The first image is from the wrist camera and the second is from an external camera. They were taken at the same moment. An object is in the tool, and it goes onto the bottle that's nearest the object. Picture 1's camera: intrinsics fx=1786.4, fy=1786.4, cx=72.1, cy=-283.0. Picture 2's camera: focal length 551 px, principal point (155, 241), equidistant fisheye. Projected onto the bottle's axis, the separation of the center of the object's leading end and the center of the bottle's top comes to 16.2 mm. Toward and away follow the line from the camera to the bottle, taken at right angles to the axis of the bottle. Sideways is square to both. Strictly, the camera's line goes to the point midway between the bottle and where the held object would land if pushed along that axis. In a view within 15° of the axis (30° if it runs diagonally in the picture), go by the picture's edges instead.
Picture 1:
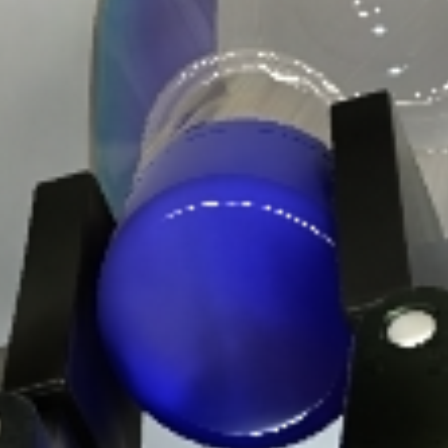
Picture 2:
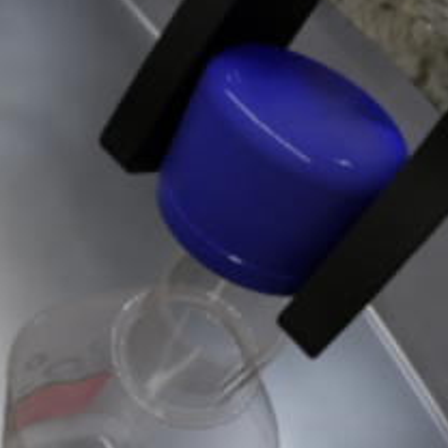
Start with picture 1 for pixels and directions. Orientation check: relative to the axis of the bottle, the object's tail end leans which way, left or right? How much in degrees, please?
Right, 6 degrees

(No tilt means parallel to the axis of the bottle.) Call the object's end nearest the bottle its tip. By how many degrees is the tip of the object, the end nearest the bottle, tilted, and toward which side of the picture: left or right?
6° to the left

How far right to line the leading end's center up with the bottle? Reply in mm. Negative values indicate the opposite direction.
-5.0

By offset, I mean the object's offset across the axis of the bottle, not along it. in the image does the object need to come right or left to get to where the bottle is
left

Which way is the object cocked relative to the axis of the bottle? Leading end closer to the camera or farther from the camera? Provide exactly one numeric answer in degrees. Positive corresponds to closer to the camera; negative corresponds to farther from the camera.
1

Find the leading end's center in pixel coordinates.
(251, 247)

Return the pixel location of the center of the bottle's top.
(228, 205)

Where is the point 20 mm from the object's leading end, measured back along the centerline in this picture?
(236, 316)

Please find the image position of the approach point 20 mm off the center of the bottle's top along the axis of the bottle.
(198, 251)

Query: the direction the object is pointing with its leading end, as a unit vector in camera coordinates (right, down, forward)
[0.18, -0.08, 0.98]

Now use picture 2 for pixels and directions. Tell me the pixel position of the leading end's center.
(252, 214)

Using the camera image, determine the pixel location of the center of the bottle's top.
(228, 299)

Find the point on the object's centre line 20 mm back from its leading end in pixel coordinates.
(313, 110)

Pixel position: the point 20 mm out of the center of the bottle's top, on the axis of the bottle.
(280, 229)

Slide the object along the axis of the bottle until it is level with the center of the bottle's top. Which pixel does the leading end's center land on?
(214, 272)

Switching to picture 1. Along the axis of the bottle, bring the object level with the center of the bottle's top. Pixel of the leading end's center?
(272, 209)
